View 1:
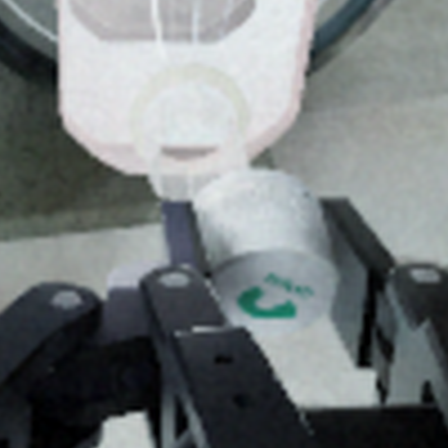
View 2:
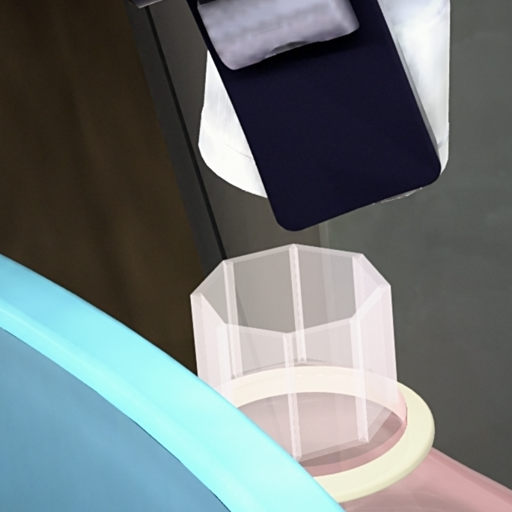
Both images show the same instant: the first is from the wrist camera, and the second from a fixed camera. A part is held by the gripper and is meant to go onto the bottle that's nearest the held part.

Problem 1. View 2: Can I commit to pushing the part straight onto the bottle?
No. Swing the part's rear end 6.3 deg left, pivoting on its leading end. Shift the part 5.6 mm left and 11.3 mm to the near side. Then guide it straight on.
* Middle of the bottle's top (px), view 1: (197, 166)
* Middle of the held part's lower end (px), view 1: (250, 218)
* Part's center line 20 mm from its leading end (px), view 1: (263, 285)
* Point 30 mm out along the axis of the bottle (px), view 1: (209, 248)
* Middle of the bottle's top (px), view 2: (290, 289)
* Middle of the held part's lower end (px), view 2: (323, 154)
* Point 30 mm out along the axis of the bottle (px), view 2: (271, 75)
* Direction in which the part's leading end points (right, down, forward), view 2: [-0.04, 0.89, 0.45]
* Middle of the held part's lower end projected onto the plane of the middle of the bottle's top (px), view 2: (330, 245)
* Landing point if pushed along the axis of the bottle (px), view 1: (242, 184)
